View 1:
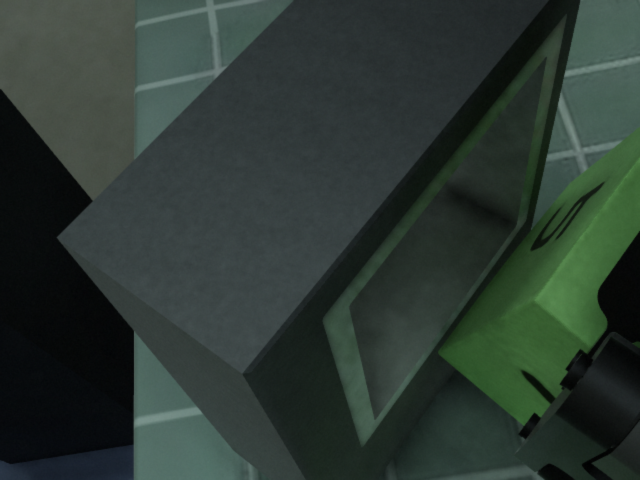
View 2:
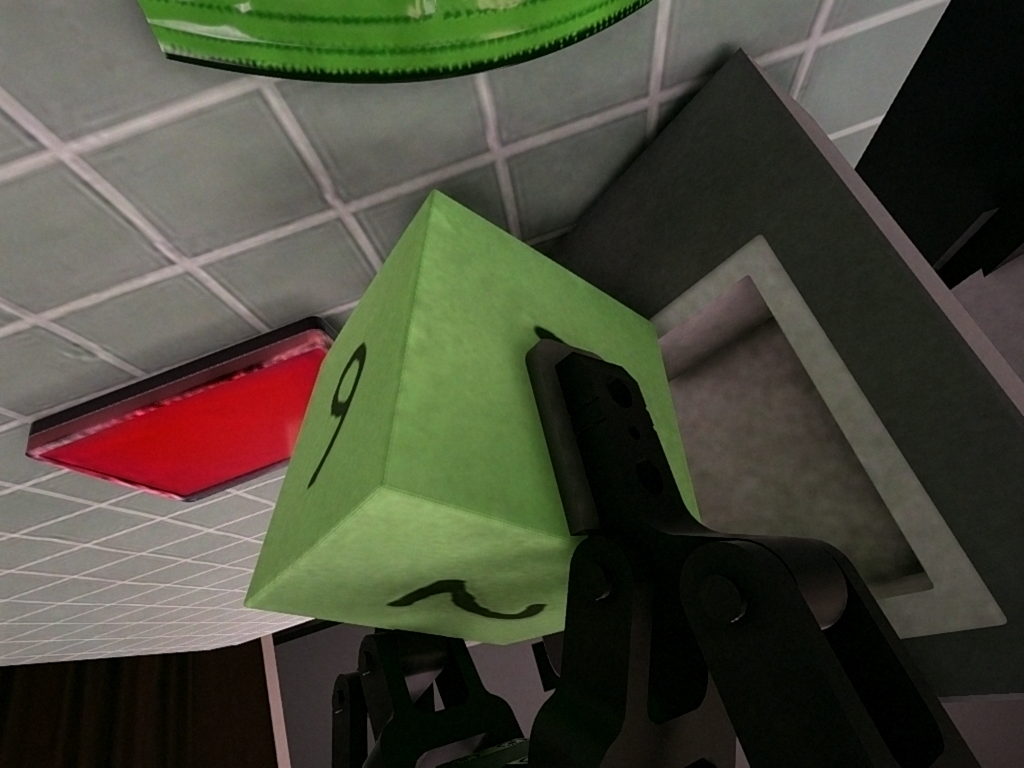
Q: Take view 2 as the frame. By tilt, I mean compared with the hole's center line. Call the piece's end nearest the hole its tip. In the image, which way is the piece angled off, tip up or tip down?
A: Tip down
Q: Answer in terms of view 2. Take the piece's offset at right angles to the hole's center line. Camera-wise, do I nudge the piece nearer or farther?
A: nearer
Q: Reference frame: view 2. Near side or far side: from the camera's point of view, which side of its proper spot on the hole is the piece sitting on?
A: Far side
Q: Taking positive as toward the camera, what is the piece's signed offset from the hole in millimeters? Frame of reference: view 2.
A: -25.3 mm
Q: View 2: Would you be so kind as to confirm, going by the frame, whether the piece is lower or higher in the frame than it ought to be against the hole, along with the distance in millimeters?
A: Lower, 1.4 mm
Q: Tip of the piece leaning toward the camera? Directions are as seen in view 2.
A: Yes
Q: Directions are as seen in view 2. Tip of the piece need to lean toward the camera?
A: No
